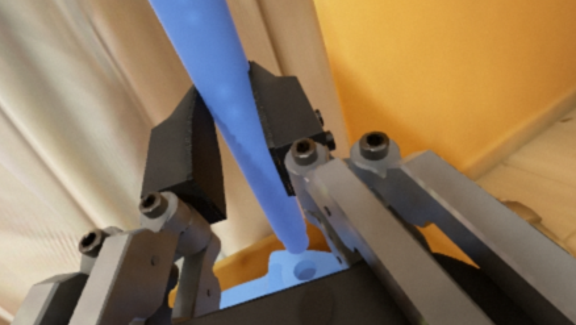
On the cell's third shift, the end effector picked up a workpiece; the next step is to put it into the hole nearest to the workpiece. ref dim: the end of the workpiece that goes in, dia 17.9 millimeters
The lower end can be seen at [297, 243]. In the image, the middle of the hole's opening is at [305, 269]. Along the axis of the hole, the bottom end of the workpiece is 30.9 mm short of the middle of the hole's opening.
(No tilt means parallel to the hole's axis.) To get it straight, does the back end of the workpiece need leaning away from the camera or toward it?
Away from the camera
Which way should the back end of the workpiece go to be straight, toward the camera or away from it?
Away from the camera, by 12°.
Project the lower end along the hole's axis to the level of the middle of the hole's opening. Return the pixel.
[308, 267]
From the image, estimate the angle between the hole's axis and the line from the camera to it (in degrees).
36
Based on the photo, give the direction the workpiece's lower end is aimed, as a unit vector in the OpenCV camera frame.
[0.26, 0.64, 0.72]
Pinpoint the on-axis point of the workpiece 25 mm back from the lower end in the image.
[289, 225]
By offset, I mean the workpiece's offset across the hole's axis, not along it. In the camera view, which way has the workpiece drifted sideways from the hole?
To the right
